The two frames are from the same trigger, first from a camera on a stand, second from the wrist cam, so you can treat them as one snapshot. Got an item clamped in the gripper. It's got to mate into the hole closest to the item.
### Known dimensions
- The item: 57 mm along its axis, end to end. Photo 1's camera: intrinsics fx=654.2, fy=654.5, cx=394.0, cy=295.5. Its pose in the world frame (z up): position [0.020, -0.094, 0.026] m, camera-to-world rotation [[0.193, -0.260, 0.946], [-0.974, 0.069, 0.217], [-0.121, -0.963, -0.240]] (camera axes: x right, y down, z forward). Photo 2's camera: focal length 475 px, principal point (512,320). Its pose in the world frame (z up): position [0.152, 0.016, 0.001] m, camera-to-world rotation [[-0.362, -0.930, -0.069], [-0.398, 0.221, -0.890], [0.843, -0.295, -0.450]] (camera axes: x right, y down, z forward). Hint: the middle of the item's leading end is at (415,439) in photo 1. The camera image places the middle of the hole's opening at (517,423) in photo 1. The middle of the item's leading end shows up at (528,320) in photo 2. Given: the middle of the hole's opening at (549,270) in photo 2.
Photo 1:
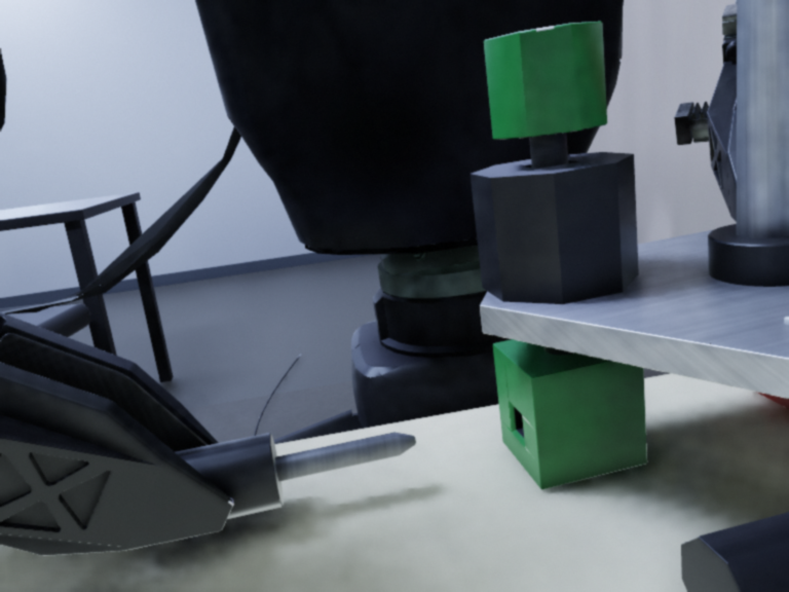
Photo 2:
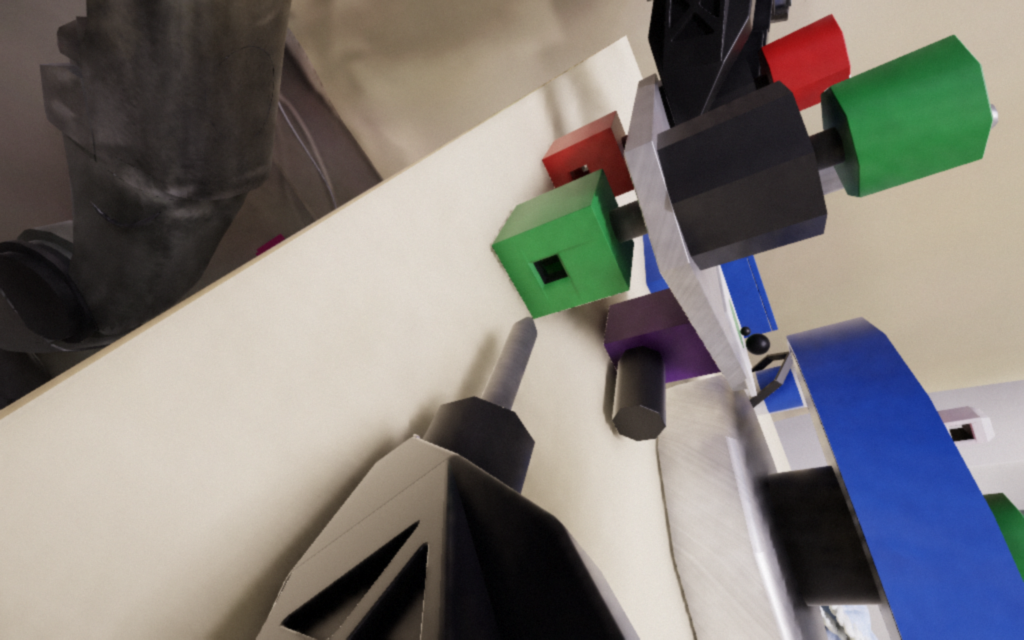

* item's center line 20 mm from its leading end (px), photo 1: (322,459)
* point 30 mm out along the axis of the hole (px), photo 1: (382,454)
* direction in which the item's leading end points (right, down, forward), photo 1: [0.97, -0.17, 0.14]
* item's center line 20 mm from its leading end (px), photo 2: (501,390)
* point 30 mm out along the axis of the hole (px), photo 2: (518,350)
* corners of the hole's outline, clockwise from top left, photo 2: (531,264), (556,255), (568,277), (544,286)
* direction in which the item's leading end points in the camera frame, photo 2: [0.25, -0.55, 0.80]
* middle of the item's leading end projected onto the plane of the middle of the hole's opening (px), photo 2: (550,265)
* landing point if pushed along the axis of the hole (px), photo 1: (515,417)
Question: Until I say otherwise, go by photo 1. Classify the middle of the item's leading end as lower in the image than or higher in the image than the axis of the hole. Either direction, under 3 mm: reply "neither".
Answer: neither
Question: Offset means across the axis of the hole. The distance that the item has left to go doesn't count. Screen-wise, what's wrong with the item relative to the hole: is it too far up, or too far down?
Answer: It's too far up on the screen.
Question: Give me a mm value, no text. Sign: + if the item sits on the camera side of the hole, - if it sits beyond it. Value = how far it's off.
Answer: -0.7
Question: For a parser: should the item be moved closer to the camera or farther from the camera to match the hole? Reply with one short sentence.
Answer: It should be moved closer to the camera.
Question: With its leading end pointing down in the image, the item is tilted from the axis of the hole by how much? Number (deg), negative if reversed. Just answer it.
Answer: +1
